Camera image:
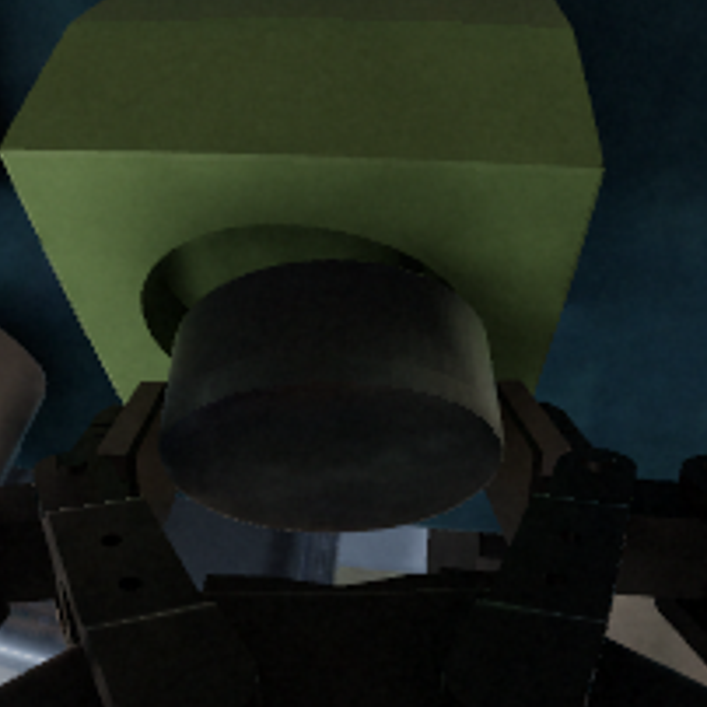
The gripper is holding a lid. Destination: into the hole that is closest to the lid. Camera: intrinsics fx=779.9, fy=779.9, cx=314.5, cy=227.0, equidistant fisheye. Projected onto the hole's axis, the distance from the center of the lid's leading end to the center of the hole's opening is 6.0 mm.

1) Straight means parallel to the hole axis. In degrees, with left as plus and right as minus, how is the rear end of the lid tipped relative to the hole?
-6°
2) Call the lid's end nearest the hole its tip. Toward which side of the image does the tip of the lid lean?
Left
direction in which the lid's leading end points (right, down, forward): [0.00, -0.72, 0.69]
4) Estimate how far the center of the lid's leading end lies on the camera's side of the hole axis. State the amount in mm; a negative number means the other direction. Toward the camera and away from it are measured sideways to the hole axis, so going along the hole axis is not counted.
1.2
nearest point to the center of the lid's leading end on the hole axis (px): (301, 360)
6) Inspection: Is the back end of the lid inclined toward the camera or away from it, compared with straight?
The back end is inclined 3° toward the camera.
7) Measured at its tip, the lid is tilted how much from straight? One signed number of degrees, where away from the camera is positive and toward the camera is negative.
+3°
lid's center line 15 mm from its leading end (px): (331, 429)
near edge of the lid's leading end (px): (346, 257)
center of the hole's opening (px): (305, 335)
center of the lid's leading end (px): (331, 361)
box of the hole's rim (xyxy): [140, 225, 472, 413]
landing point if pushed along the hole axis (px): (334, 335)
